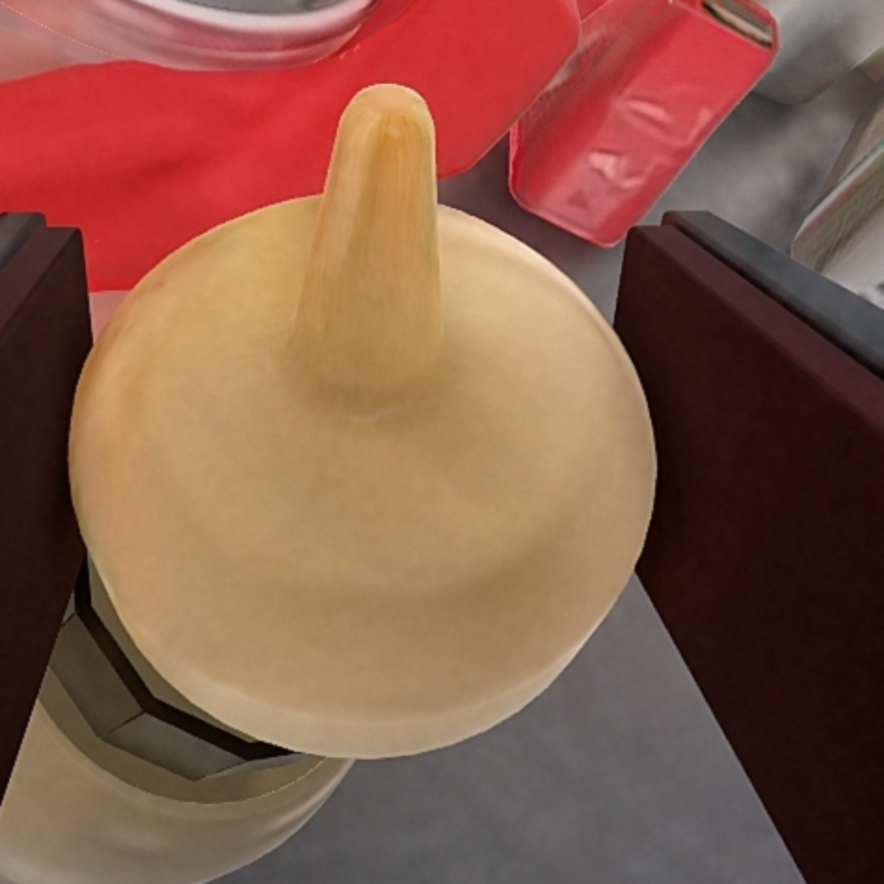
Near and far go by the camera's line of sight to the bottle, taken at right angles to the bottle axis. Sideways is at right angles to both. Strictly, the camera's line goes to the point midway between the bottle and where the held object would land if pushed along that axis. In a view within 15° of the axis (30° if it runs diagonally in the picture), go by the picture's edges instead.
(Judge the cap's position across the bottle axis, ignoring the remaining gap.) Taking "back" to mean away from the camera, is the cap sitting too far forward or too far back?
too far back

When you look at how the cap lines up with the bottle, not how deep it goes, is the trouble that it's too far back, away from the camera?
Yes

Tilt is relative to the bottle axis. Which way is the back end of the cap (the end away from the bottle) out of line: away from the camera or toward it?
Toward it

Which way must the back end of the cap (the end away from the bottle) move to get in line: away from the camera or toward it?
Away from the camera

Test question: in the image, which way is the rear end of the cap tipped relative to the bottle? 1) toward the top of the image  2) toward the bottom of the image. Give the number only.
1

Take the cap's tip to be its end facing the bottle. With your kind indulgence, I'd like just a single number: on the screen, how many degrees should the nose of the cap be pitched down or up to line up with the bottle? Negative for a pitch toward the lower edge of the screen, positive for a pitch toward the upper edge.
+19°

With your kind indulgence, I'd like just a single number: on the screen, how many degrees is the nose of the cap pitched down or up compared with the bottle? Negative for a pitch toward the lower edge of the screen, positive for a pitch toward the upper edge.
-19°
